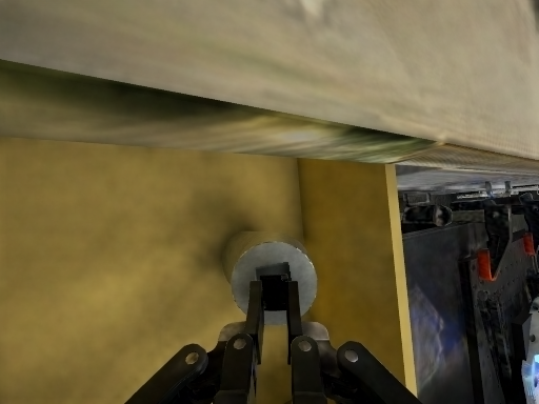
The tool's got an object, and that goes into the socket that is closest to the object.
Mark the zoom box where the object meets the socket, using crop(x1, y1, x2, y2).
crop(230, 230, 340, 340)
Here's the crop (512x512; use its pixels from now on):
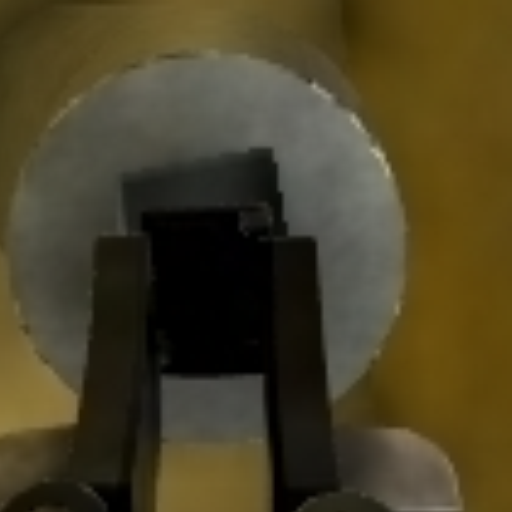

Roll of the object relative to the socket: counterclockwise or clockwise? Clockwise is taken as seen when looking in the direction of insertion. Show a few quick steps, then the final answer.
Across its leading end, its midline runs from (138, 279) to (270, 278)
Matched to the socket, that would run from (139, 289) to (269, 268)
So it's rolled about 9° clockwise
Final answer: clockwise
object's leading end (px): (204, 279)
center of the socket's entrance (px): (205, 253)
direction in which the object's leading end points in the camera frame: [0.01, -0.14, 0.99]
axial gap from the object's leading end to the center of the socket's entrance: 4.1 mm
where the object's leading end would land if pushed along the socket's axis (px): (204, 266)
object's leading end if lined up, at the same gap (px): (204, 265)
